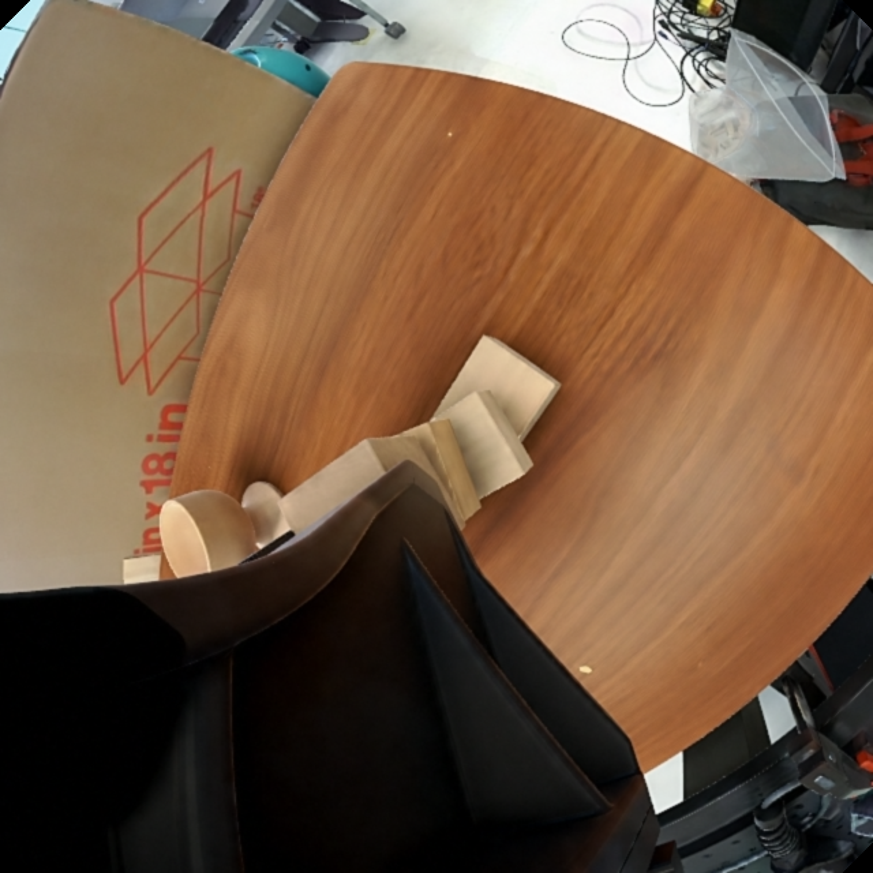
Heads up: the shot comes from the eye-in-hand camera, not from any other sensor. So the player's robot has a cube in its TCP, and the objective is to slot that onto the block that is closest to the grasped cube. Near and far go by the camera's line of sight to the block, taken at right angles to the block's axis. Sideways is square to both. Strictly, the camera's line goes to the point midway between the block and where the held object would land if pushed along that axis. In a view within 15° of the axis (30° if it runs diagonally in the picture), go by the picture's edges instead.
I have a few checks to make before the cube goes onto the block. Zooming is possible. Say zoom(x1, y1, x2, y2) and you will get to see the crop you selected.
zoom(320, 340, 590, 610)
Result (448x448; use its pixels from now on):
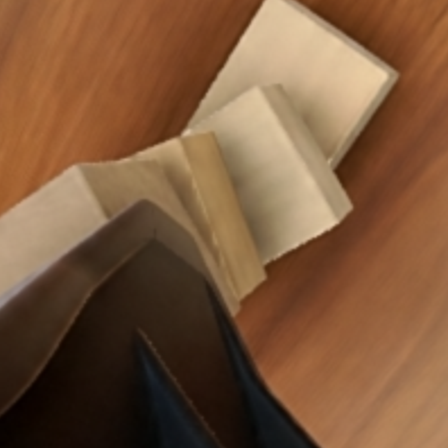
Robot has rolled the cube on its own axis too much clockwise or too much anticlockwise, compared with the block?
anticlockwise
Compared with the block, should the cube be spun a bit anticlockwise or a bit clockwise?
clockwise
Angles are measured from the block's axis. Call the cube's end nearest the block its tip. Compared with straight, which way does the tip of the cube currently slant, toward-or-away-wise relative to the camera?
Away from the camera
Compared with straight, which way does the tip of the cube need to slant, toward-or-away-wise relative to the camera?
Toward the camera
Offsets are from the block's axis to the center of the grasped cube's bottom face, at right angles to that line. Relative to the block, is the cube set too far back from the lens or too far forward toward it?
Too far back from the lens, 3 mm.
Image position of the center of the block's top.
(137, 243)
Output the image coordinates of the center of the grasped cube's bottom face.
(127, 274)
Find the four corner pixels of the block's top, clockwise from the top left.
(48, 189), (177, 135), (239, 304), (103, 338)
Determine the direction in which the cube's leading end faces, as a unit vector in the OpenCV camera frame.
[0.30, -0.04, 0.95]
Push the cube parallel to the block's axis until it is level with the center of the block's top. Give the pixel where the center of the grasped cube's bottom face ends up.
(135, 270)
